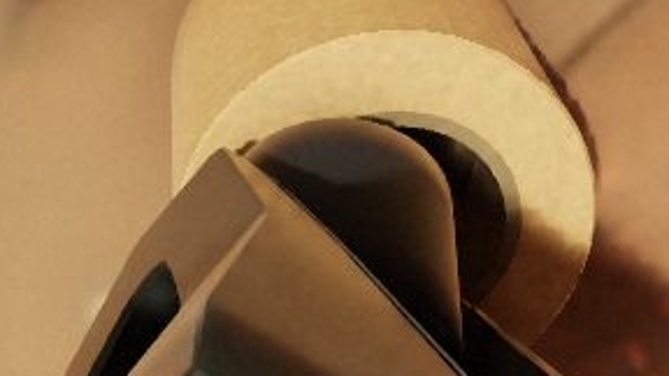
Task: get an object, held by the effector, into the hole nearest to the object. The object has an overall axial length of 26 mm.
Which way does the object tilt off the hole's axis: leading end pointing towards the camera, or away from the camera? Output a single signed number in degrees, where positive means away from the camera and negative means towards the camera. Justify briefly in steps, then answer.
If it were straight, the object would be seen about 29° from end-on
It's seen about 35° from end-on
Its back end leans 35 - 29 = 6° away from the camera, so its leading end points towards the camera
Answer: -6
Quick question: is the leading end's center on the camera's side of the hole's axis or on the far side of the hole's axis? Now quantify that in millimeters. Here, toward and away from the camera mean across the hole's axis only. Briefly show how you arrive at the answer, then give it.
Leading end at (334, 210), hole at (390, 230)
Gap along the axis ≈ 2.7 mm
Pushed straight in, it lands at (331, 197)
Its miss has a component of 47.6 px towards the camera
Scale that way ≈ 8.76 px/mm
Offset = 47.6 / 8.76 = 5.4 mm
Answer: 5.4 mm to the camera's side
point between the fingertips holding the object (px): (309, 281)
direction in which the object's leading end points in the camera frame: [-0.05, -0.47, 0.88]
